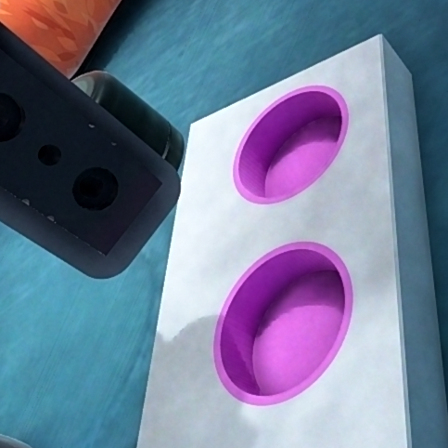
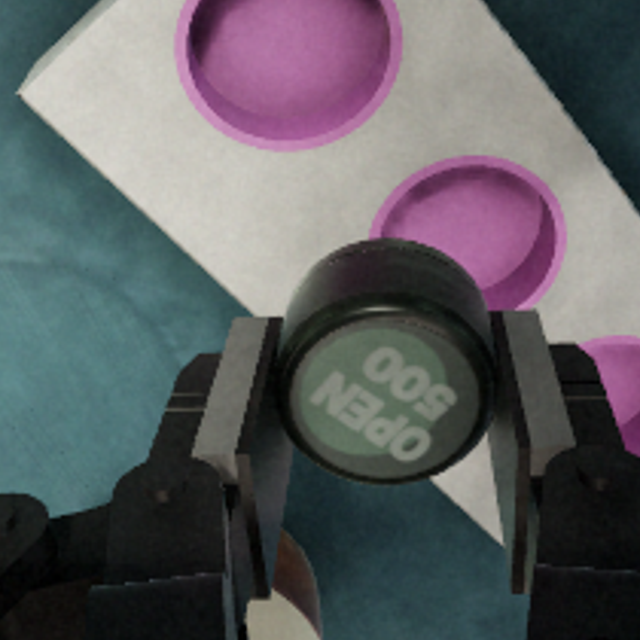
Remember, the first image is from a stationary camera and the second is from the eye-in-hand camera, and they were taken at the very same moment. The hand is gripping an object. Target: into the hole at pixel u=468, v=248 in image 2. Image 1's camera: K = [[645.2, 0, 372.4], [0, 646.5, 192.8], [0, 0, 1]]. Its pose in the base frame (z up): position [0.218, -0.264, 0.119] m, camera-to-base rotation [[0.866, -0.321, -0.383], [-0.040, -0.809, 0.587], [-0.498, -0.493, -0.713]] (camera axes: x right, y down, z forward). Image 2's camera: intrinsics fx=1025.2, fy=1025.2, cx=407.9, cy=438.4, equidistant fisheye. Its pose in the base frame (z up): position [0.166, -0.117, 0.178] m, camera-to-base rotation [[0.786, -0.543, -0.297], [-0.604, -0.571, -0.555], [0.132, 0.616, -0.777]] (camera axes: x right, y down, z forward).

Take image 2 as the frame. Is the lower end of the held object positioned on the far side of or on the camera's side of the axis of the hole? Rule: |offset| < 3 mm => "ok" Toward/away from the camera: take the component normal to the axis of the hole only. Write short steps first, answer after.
Image 2: leading end at (387, 330), hole at (468, 248)
Image 1: leading end at (129, 188), hole at (280, 318)
Let g be the gap along the axis, d the offset away from image 2's camera, and s the offset to the right in image 2
s ≈ -16.2 mm
In image 2 it looks 6.7 mm out along the axis: 0.5 g + 0.86 d + 0.08 s = 6.7
In image 1 it looks 38.1 mm out along the axis: 0.7 g - 0.19 d - 0.69 s = 38.1
Solving: g = 35.4 mm, d = -11.3 mm
=> Camera's side

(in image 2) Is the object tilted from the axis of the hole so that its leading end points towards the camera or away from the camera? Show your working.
If it were straight, the object would be seen about 33° from end-on
It's seen about 29° from end-on
Its rear end leans 33 - 29 = 4° towards the camera, so its leading end points away from the camera
=> Away

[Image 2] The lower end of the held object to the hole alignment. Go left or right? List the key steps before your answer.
Leading end at (387, 330), hole at (468, 248)
Gap along the axis ≈ 35.6 mm
Pushed straight in, it lands at (363, 222)
Its miss has a component of 91.8 px left
Scale that way ≈ 5.68 px/mm
Offset = 91.8 / 5.68 = 16.2 mm
=> Right
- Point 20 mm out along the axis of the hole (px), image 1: (216, 281)
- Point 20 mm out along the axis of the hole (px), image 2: (490, 305)
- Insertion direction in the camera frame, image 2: [-0.13, -0.62, 0.78]
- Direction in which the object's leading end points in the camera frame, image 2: [-0.01, -0.58, 0.82]
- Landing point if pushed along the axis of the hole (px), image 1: (245, 264)

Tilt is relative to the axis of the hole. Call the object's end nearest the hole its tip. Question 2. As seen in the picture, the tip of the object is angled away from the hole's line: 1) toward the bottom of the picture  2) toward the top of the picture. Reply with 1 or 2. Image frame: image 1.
1

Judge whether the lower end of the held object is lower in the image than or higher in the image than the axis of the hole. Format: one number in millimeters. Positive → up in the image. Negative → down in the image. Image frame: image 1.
6.0
